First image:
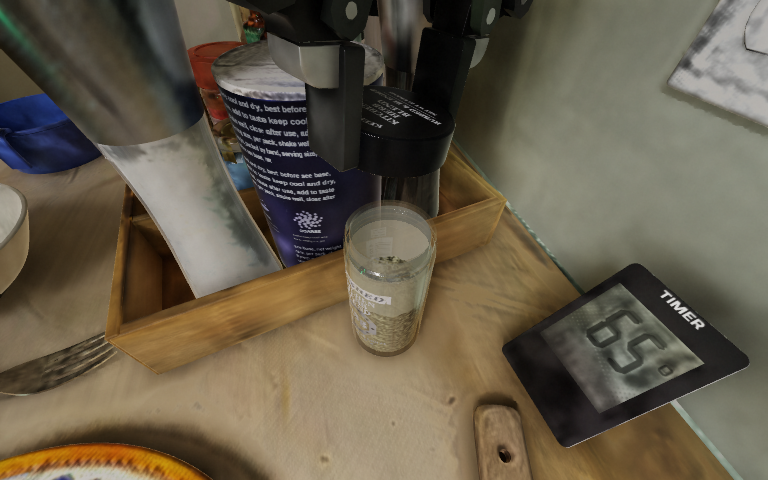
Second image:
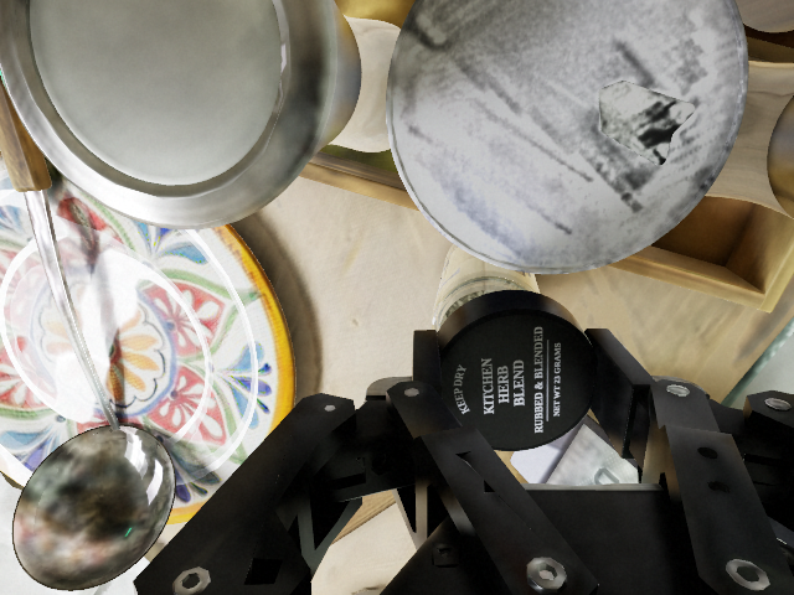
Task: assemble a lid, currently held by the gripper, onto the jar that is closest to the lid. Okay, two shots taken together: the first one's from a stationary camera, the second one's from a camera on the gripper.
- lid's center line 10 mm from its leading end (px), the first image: [391, 119]
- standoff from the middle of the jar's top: 38.8 mm
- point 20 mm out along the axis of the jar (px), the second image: [489, 361]
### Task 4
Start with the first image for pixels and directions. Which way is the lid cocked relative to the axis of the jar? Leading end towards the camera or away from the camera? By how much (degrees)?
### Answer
3° towards
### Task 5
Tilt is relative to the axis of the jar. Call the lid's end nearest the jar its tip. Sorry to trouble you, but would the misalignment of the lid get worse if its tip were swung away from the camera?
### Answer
No
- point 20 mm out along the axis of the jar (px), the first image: [392, 196]
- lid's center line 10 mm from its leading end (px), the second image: [513, 377]
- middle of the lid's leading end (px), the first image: [387, 143]
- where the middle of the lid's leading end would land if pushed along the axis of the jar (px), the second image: [502, 316]
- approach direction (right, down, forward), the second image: [0.15, -0.33, 0.93]
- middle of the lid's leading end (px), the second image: [507, 361]
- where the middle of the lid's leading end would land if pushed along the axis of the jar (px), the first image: [384, 214]
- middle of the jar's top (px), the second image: [488, 338]
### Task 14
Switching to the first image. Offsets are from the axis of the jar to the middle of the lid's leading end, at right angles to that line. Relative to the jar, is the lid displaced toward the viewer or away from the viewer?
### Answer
Away from the viewer
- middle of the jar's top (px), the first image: [390, 229]
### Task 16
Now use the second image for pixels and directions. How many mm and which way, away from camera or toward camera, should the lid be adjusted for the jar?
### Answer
9.1 mm away from the camera.
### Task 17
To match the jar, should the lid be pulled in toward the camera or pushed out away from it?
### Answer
Pushed out
